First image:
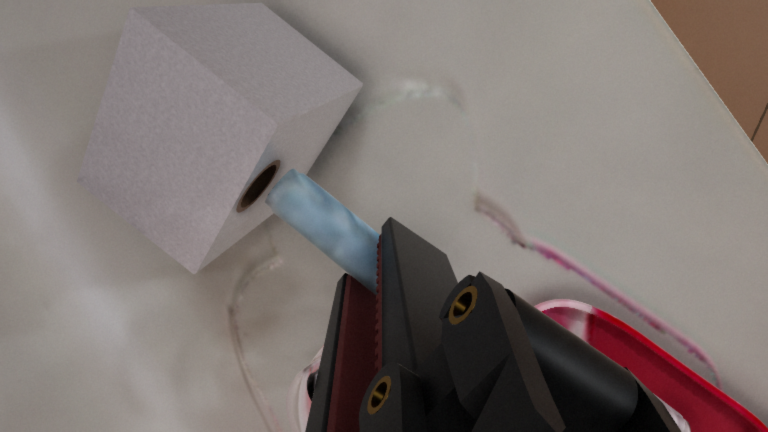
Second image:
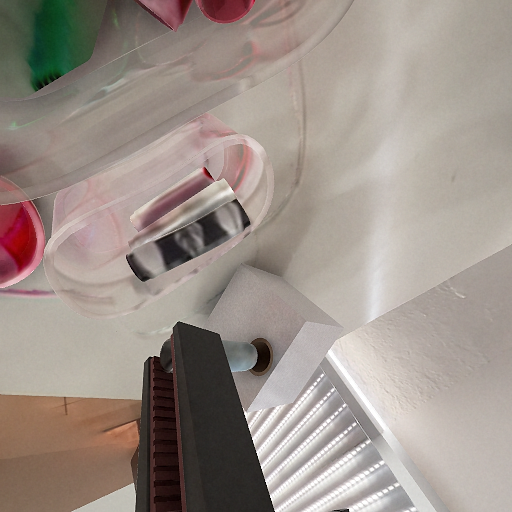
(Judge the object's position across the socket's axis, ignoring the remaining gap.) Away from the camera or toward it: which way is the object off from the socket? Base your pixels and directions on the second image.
away
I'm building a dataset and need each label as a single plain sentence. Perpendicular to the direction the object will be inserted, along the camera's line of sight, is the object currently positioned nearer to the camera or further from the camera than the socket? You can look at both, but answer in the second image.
It is positioned further from the camera.
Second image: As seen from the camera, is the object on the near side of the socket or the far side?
far
